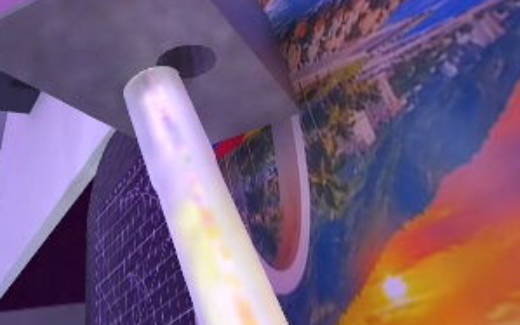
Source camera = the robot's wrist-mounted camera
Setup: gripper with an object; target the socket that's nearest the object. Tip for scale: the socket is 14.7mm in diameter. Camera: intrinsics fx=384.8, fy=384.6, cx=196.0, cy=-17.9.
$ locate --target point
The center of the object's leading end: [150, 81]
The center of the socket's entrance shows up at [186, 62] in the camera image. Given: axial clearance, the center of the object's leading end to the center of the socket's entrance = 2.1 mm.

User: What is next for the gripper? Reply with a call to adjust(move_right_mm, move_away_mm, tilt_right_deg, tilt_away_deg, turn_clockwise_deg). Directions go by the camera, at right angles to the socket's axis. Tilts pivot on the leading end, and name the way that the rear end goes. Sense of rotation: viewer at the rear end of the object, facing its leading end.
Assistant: adjust(9.2, -2.8, -15, 2, 0)
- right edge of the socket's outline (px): [217, 58]
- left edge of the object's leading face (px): [122, 91]
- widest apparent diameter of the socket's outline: 61 px
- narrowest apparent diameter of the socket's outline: 33 px
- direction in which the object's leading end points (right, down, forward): [-0.39, -0.64, 0.67]
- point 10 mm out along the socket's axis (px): [192, 101]
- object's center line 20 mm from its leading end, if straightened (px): [155, 168]
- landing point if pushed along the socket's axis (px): [149, 73]
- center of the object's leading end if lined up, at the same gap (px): [187, 70]
